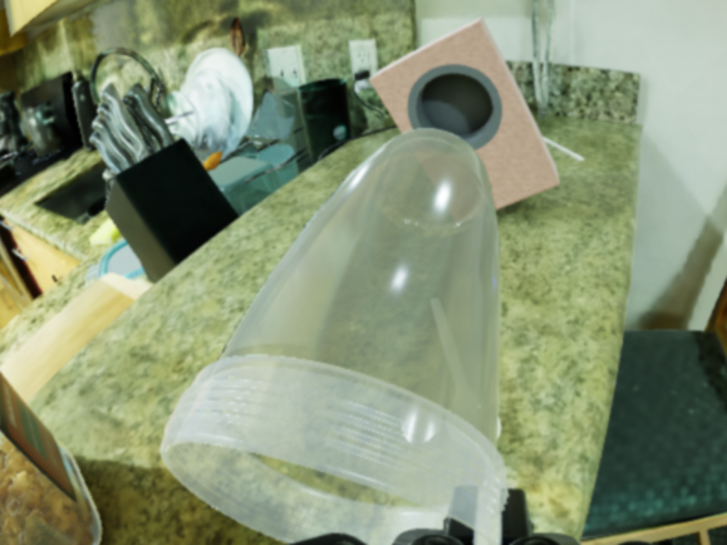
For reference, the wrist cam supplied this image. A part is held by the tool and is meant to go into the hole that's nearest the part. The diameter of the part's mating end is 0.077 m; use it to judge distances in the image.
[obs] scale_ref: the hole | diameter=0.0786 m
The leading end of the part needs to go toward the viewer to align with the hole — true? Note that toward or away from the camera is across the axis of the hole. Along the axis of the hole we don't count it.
no
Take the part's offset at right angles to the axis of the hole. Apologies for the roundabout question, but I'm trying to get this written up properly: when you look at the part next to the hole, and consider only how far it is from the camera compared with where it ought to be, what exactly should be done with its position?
Move it farther from the camera
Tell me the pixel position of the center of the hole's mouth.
[454, 110]
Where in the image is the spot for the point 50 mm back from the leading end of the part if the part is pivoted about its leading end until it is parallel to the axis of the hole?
[415, 225]
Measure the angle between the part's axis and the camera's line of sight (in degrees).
32 degrees
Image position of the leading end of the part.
[430, 179]
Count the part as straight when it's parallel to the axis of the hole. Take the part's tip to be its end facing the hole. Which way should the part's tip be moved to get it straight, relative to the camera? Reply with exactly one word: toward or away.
away
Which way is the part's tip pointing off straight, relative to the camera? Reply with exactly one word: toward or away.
toward
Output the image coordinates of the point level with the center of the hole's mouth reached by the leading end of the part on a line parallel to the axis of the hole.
[463, 88]
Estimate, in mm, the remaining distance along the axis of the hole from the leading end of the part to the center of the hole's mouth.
Hard to tell from this far: roughly 194 to 242 mm. A closer look would help.
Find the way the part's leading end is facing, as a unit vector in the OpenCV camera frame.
[0.12, -0.63, 0.77]
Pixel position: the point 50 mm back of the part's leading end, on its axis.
[413, 231]
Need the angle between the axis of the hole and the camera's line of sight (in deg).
18 degrees
